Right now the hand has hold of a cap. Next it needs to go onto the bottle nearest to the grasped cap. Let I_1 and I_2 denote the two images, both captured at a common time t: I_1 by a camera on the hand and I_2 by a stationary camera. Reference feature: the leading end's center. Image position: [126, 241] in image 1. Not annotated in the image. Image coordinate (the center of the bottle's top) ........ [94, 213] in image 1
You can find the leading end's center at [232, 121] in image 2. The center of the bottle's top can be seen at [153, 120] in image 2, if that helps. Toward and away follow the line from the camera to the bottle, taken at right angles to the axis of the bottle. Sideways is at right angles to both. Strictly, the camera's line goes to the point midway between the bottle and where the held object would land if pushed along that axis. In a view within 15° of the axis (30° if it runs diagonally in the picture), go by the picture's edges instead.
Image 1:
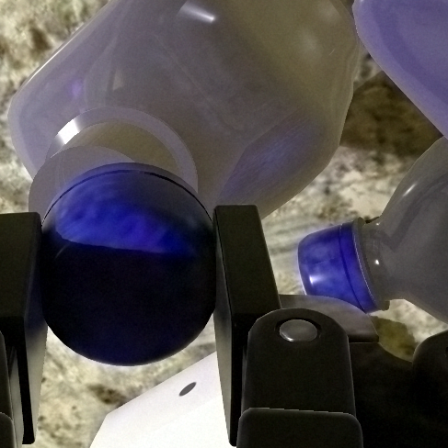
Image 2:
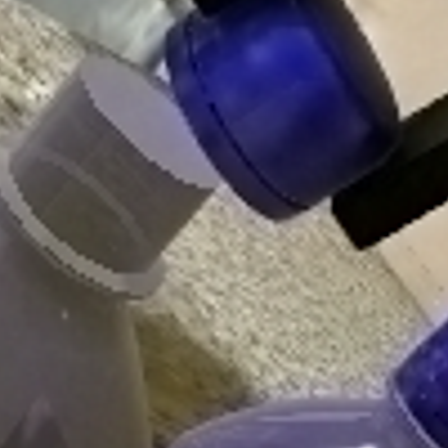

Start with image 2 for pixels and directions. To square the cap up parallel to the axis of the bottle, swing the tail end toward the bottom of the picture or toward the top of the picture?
Up
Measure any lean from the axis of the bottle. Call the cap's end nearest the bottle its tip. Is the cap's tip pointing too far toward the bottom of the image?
No
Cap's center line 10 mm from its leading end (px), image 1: [126, 269]
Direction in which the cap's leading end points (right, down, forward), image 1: [0.09, -0.51, 0.86]
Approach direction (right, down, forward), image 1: [0.33, -0.41, 0.85]
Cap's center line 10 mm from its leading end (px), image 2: [294, 82]
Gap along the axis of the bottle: 8 mm
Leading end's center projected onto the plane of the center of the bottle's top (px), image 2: [194, 163]
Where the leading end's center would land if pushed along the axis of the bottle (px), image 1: [137, 226]
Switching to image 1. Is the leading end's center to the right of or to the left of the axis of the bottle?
Right
